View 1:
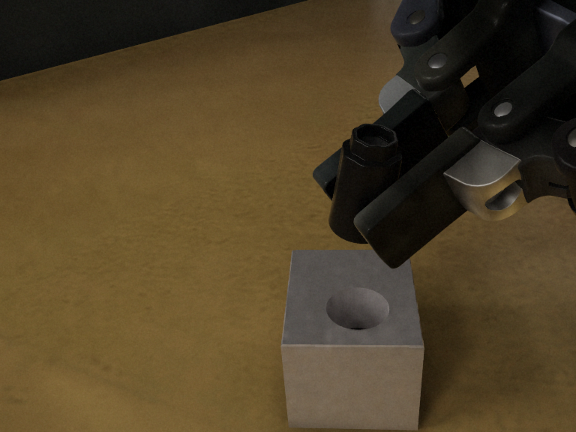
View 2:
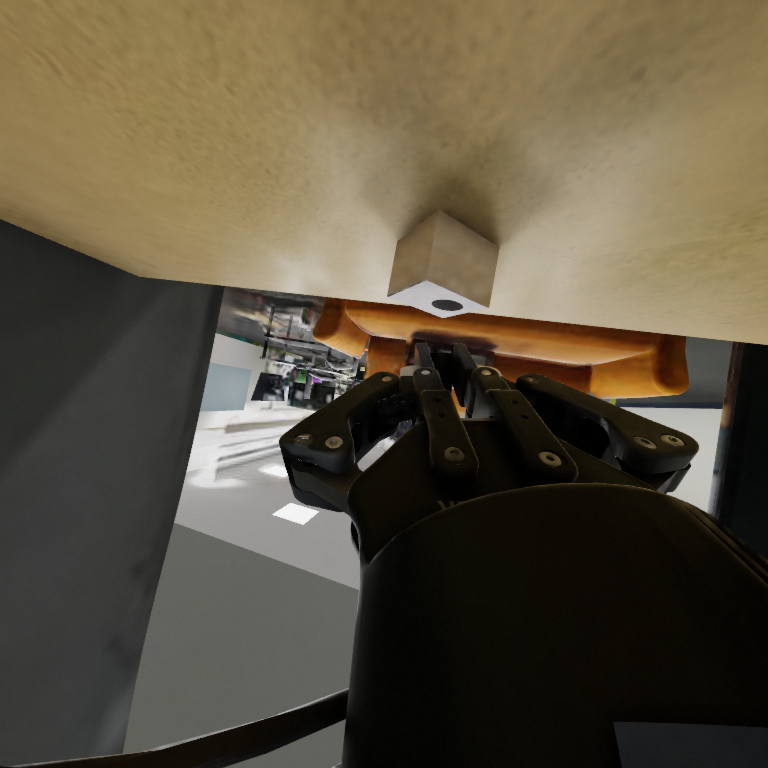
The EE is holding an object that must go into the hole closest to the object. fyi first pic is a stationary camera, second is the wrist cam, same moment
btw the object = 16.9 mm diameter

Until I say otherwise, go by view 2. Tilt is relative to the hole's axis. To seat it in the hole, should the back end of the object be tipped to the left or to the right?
left
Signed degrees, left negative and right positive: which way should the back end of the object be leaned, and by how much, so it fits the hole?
-10°
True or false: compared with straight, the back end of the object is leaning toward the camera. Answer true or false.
true
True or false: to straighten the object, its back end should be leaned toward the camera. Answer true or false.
false
